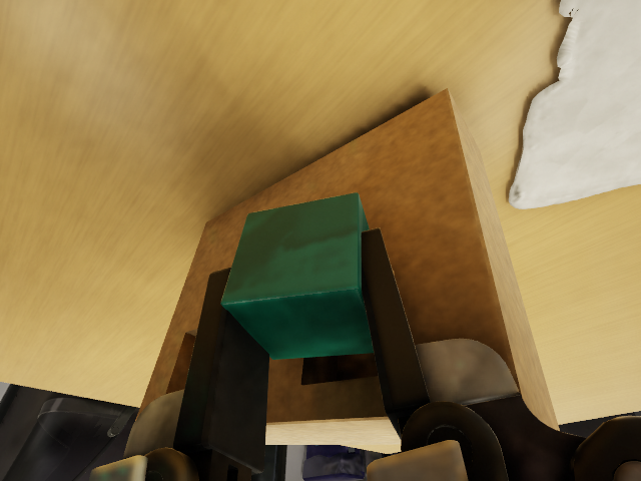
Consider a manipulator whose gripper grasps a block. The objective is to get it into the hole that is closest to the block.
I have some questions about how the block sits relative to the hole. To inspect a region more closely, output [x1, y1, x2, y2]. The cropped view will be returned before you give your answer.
[200, 160, 480, 440]
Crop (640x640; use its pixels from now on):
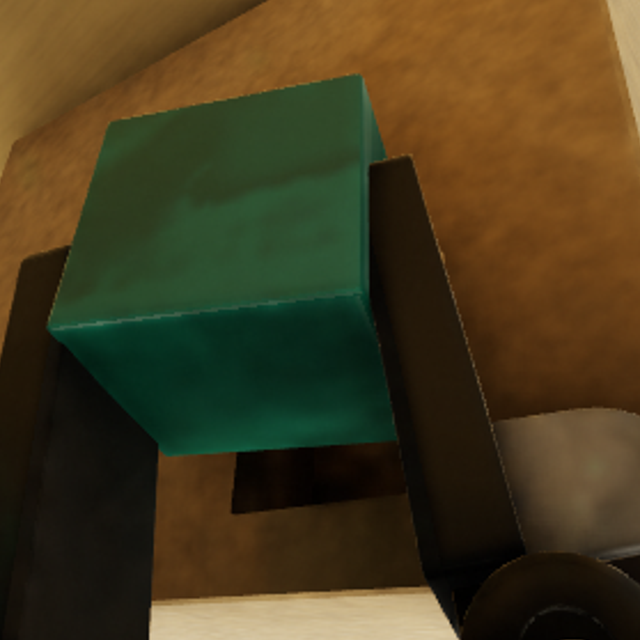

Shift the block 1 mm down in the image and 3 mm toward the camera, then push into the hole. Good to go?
Not yet. Swing the block's back end 16 degrees down in the image and 13 degrees away from the camera, pivoting on its leading end. Twist it 3 degrees clockwise, as seen from its back end. Then make that move, and guide it straight in.

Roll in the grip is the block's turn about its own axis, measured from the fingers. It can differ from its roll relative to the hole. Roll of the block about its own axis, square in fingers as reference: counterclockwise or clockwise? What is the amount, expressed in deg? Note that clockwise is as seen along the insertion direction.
clockwise, 8 degrees

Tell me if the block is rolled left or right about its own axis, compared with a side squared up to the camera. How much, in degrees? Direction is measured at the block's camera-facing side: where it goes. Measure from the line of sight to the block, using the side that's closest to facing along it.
left, 28 degrees

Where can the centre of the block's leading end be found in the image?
(294,340)

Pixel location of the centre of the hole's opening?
(337,382)

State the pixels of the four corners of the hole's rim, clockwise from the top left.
(253,306), (443,249), (454,487), (229,515)

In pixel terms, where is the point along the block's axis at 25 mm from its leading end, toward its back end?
(221,206)

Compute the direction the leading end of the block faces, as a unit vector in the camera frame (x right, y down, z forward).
[0.30, 0.66, 0.69]

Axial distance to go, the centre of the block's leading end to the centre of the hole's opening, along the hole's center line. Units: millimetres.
7 mm

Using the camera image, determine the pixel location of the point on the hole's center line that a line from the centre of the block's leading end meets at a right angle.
(301,359)

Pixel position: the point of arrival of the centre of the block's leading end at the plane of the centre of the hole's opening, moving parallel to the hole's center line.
(329,363)
